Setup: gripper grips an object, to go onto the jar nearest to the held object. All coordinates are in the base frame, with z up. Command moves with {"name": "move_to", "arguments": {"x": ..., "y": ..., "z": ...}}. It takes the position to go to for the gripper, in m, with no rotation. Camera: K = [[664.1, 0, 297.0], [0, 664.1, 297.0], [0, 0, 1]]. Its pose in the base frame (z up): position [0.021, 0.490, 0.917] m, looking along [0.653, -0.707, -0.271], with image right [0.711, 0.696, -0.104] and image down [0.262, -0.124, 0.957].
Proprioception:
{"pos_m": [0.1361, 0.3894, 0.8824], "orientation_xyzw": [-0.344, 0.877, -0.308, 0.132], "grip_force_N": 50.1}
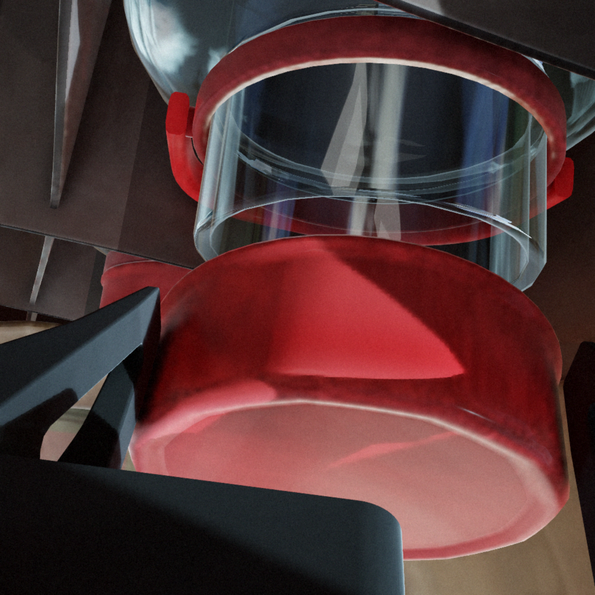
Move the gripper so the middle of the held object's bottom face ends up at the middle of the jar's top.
{"name": "move_to", "arguments": {"x": 0.1368, "y": 0.3908, "z": 0.8530}}

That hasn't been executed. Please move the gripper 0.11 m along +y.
{"name": "move_to", "arguments": {"x": 0.1361, "y": 0.4994, "z": 0.8824}}
